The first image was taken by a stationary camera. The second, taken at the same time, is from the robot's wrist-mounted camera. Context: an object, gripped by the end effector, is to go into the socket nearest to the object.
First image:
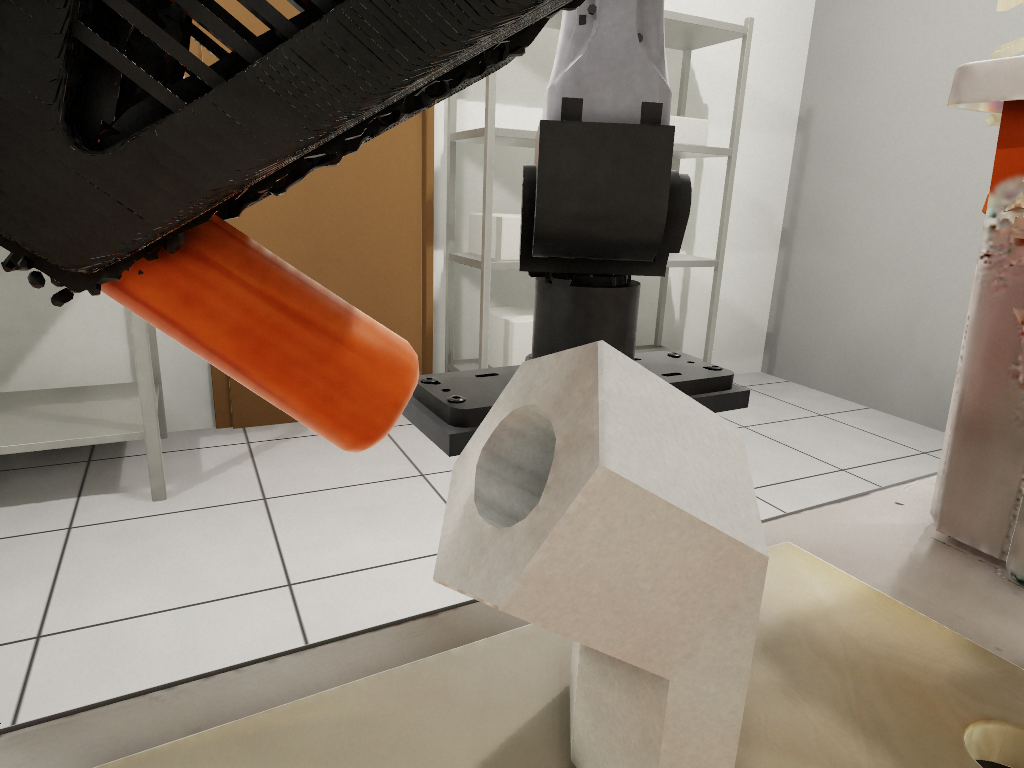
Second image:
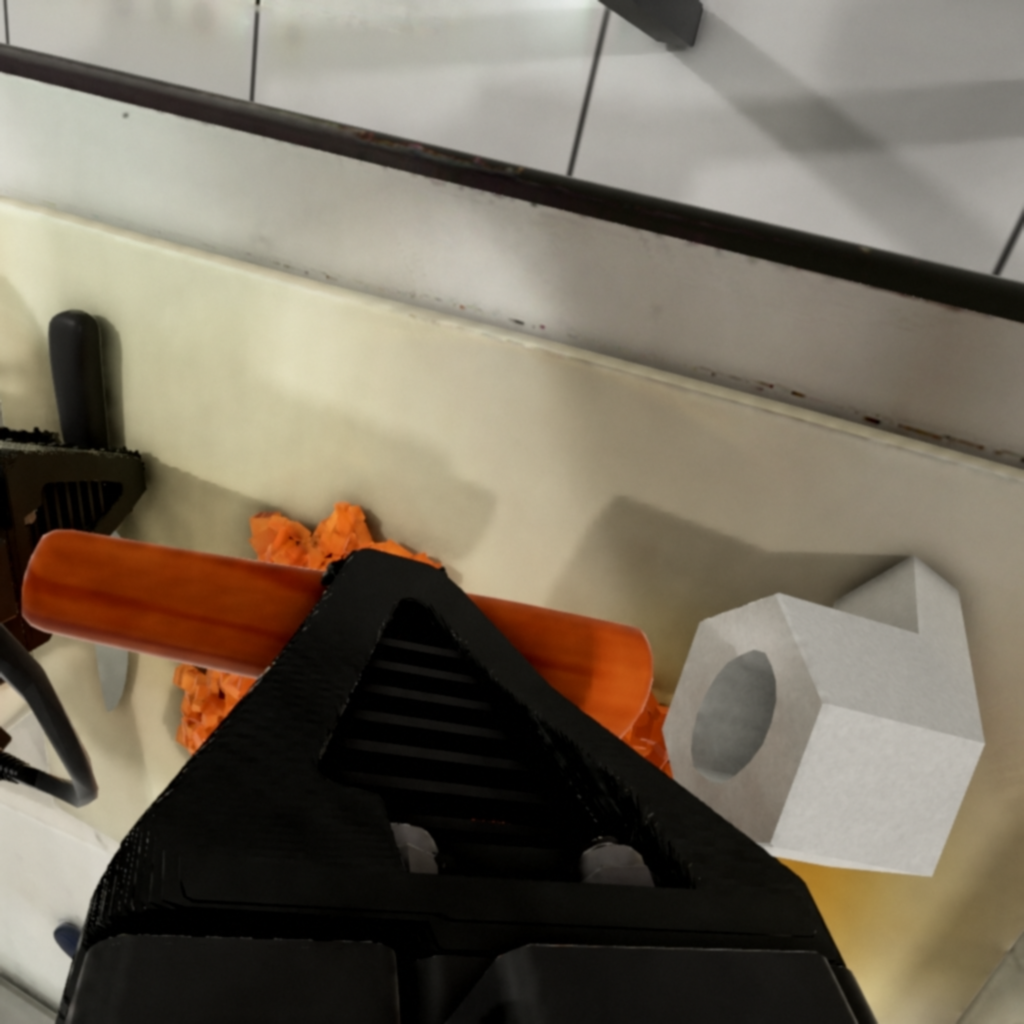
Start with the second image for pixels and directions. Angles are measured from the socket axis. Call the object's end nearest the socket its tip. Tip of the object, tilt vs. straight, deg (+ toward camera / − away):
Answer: -6.0°
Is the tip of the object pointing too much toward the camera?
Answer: No
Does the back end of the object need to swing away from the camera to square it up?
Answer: Yes
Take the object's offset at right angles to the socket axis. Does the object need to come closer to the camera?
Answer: Yes.
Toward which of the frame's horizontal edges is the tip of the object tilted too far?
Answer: Toward the top edge
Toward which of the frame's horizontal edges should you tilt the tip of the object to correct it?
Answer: Toward the bottom edge
